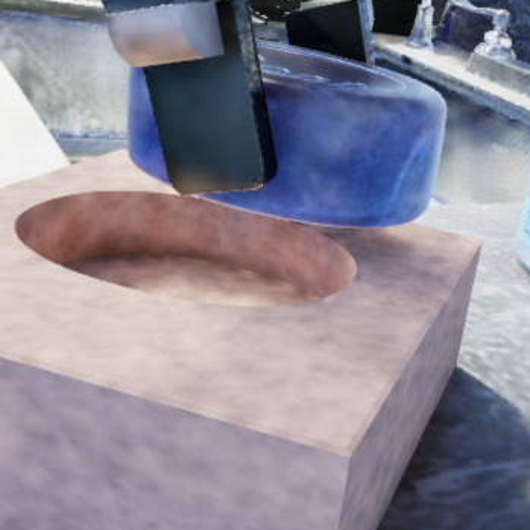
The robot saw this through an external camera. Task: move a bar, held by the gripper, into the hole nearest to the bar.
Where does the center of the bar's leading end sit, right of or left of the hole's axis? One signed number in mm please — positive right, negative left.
19.0
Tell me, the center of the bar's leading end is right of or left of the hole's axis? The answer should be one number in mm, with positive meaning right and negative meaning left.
19.0
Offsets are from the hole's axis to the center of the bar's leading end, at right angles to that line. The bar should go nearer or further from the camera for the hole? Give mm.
Nearer, 11.4 mm.
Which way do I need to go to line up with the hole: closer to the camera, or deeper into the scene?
Closer to the camera.
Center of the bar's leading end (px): (282, 181)
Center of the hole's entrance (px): (193, 241)
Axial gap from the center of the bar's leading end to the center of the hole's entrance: 13.3 mm
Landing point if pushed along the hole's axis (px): (276, 231)
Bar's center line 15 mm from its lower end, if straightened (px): (288, 122)
